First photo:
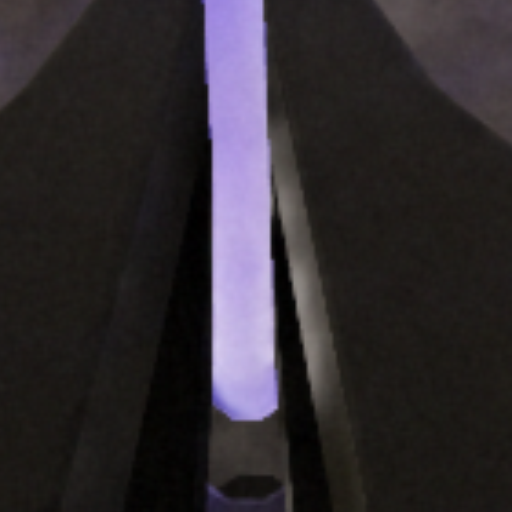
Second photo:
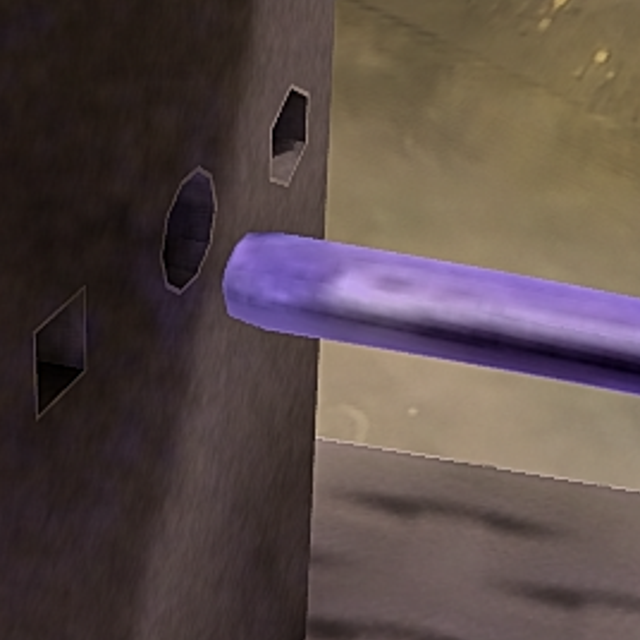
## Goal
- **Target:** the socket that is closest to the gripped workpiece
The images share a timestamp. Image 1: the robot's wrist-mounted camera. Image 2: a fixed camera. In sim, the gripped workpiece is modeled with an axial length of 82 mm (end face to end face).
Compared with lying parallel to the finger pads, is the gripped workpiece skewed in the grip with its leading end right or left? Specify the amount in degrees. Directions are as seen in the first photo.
0°

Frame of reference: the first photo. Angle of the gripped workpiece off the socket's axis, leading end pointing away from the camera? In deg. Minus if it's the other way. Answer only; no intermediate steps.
0

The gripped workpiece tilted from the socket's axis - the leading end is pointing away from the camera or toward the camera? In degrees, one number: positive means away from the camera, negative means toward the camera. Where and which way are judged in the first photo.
0

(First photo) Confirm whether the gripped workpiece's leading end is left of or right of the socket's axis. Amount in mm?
0 mm

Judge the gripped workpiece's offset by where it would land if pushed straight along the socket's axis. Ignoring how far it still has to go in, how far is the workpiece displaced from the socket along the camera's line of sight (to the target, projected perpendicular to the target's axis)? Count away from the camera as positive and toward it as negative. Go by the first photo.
+3 mm

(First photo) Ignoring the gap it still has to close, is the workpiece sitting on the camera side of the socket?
No

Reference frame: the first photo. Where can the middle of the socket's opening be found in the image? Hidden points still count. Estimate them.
(248, 444)

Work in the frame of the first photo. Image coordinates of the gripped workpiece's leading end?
(248, 387)

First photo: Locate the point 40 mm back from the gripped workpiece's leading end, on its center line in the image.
(230, 32)

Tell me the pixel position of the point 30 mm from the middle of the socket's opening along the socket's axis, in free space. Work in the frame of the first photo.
(230, 196)

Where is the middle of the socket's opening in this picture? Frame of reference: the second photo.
(189, 230)

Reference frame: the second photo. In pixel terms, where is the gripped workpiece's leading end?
(231, 273)

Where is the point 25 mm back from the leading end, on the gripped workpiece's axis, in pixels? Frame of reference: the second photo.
(588, 345)

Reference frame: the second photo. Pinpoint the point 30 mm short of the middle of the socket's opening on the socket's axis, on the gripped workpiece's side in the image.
(623, 316)

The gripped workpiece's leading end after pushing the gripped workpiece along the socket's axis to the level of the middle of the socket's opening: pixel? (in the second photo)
(188, 265)

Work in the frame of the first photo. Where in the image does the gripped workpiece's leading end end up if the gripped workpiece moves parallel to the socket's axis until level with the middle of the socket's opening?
(249, 408)

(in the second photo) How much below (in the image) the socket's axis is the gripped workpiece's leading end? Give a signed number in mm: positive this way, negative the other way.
2

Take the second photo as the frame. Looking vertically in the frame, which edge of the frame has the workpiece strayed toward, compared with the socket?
The bottom edge
